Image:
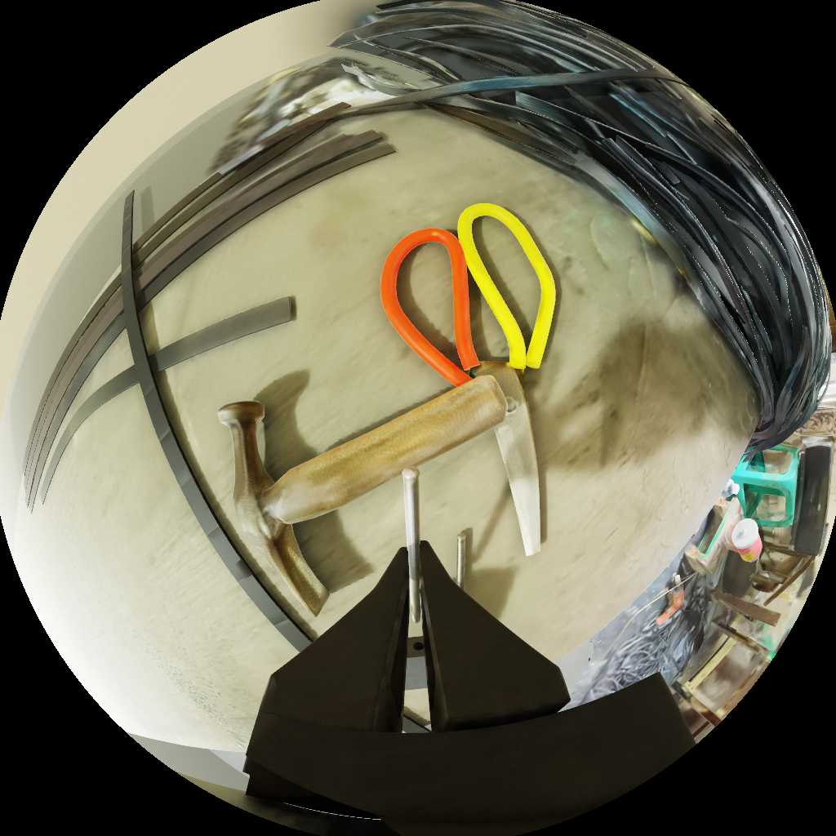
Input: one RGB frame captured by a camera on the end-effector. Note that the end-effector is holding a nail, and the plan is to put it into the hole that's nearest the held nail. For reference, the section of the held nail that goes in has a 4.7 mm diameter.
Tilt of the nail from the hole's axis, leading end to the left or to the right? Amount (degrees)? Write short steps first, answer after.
Leading end at (416, 620)
50 mm back along its center line: (414, 564)
If it were straight, that would be at (414, 543)
The difference has a component of 0.9 px to the left
At about 2.5 px/mm, that's 0.9 / 2.5 = 0.4 mm
Its rear end leans asin(0.4 / 50) = 0° that way
Answer: 0°
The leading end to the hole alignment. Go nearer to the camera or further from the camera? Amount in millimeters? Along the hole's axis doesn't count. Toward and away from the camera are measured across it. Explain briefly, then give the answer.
Leading end at (416, 620), hole at (418, 646)
Gap along the axis ≈ 10.6 mm
Pushed straight in, it lands at (417, 632)
Its miss has a component of 13.5 px further from the camera
Scale that way ≈ 1.41 px/mm
Offset = 13.5 / 1.41 = 9.6 mm
Answer: Nearer, 9.6 mm
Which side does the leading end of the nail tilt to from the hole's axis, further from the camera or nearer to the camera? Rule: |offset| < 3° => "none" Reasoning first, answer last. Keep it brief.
Leading end at (416, 620)
50 mm back along its center line: (414, 564)
If it were straight, that would be at (414, 543)
The difference has a component of 18.2 px nearer to the camera
At about 1.41 px/mm, that's 18.2 / 1.41 = 12.9 mm
Its rear end leans asin(12.9 / 50) = 15° that way, so its leading end points further from the camera
Answer: Further
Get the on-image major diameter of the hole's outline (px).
11 px
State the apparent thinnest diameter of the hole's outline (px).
8 px
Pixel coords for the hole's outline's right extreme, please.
(424, 646)
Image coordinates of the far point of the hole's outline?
(418, 642)
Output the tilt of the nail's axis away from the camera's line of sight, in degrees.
26°
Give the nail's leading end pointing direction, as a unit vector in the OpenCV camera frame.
[0.02, 0.91, 0.42]
